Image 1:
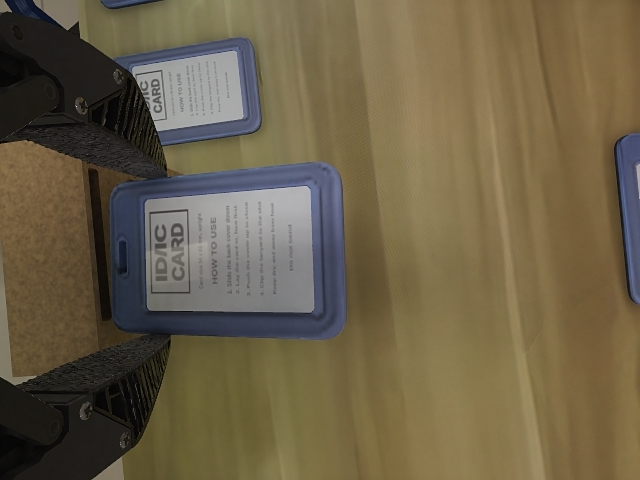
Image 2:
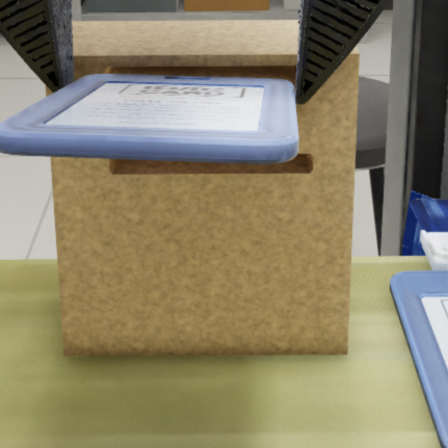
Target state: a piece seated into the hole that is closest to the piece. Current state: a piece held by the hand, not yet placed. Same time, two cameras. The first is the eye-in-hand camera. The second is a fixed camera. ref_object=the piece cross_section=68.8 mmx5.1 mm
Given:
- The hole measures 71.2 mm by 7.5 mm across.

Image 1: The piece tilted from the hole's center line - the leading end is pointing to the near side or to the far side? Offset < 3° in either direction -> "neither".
far side
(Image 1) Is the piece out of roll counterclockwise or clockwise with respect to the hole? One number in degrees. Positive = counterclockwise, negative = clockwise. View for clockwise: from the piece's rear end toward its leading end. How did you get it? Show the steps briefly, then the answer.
Across its leading end, its midline runs from [111, 192] to [114, 323]
Matched to the hole, that would run from [110, 192] to [115, 322]
So it's rolled about 1° clockwise
Answer: -1
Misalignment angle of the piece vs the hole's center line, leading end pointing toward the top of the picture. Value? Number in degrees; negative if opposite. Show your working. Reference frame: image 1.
Leading end at [113, 257]
50 mm back along its center line: [206, 254]
If it were straight, that would be at [217, 246]
The difference has a component of 6.1 px toward the bottom of the picture
At about 2.28 px/mm, that's 6.1 / 2.28 = 2.7 mm
Its rear end leans asin(2.7 / 50) = 3° that way, so its leading end points toward the top of the picture
Answer: 3
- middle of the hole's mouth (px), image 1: [99, 244]
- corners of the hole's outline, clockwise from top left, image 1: [87, 166], [97, 169], [111, 319], [102, 322]
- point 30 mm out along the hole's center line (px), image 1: [161, 237]
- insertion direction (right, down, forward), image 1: [-0.99, 0.11, 0.10]
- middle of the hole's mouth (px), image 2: [210, 76]
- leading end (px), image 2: [189, 83]
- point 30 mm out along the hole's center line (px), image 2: [208, 108]
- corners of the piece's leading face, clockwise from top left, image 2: [100, 72], [280, 78], [280, 93], [100, 87]
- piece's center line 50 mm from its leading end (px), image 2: [171, 105]
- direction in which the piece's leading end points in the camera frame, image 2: [0.07, -0.09, 0.99]
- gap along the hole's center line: 5.8 mm
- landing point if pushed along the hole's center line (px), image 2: [190, 77]
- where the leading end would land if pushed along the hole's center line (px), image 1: [101, 258]
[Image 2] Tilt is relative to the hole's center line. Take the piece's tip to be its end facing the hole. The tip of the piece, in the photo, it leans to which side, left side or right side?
right
